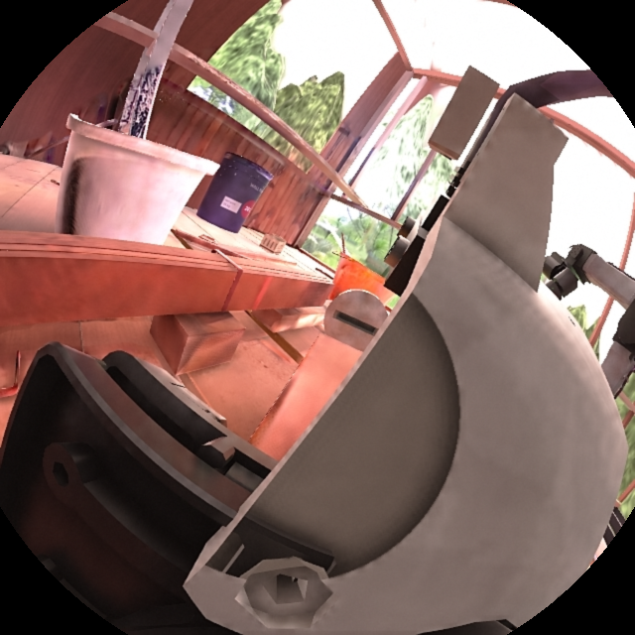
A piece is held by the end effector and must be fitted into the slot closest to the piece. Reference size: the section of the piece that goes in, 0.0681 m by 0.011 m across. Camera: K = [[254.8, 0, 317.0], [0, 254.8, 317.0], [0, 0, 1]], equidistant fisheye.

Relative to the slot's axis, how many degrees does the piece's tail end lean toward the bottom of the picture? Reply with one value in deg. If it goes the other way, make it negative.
3
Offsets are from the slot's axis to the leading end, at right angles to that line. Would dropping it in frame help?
Yes
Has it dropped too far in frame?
No
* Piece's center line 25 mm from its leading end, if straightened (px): (347, 359)
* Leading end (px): (349, 350)
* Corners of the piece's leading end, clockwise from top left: (320, 332), (381, 360), (376, 369), (316, 341)
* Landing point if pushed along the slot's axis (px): (353, 317)
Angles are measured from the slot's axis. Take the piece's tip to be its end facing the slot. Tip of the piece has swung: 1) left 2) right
2
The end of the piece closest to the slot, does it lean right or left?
It leans right.
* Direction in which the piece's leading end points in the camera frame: [0.21, -0.26, 0.94]
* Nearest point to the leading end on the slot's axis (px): (353, 360)
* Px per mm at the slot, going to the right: 0.6
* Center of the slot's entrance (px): (356, 323)
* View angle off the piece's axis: 23°
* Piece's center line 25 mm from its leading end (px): (346, 361)
